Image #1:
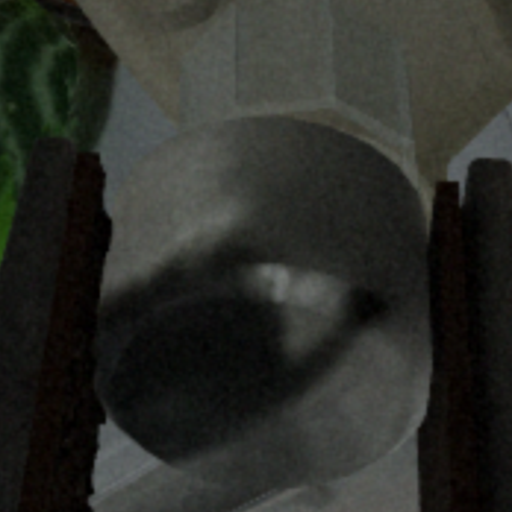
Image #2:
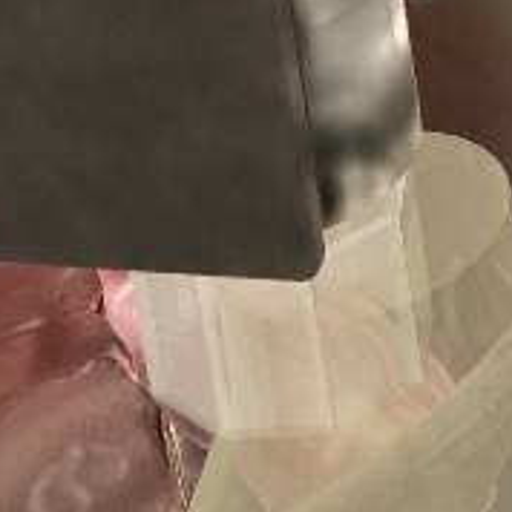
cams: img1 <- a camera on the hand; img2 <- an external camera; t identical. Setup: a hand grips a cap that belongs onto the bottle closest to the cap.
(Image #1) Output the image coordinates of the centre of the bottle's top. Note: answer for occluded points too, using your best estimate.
(298, 189)
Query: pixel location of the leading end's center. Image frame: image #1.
(268, 232)
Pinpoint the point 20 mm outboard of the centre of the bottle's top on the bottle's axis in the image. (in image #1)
(300, 345)
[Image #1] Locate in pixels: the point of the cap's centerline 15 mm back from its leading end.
(263, 354)
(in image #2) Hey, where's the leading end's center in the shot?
(238, 146)
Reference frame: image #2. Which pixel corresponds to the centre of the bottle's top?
(265, 193)
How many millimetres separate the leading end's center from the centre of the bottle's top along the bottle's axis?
6.6 mm
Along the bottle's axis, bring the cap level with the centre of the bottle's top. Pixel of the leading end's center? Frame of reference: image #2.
(249, 213)
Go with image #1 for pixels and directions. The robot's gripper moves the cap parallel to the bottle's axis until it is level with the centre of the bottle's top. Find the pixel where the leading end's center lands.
(268, 184)
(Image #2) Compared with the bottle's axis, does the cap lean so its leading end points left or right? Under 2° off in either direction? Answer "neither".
neither
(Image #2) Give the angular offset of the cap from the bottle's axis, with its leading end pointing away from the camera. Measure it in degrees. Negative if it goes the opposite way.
1.2
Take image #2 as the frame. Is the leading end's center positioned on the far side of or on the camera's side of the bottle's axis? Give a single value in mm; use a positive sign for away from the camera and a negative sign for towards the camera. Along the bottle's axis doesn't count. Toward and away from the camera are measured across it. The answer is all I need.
-2.6
